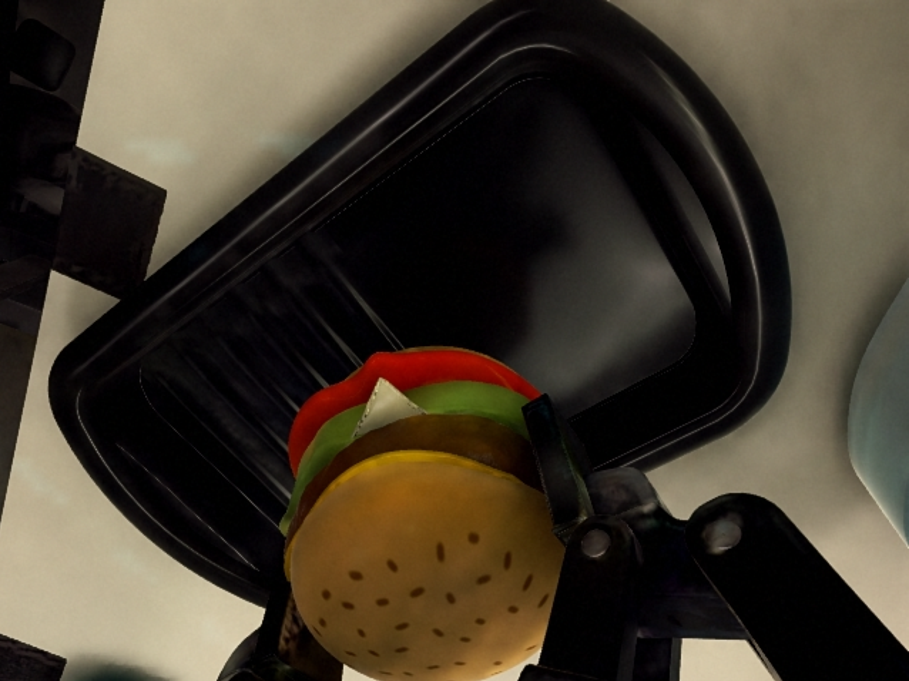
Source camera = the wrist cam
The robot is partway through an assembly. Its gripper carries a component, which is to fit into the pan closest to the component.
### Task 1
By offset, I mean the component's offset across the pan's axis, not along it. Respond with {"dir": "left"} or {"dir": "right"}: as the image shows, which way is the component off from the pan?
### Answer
{"dir": "right"}
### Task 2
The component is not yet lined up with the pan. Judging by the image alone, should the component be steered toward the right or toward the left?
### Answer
Toward the left
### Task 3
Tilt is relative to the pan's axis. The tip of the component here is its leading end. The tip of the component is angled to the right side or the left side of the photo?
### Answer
It is angled to the left side.
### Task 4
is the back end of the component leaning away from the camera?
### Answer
yes
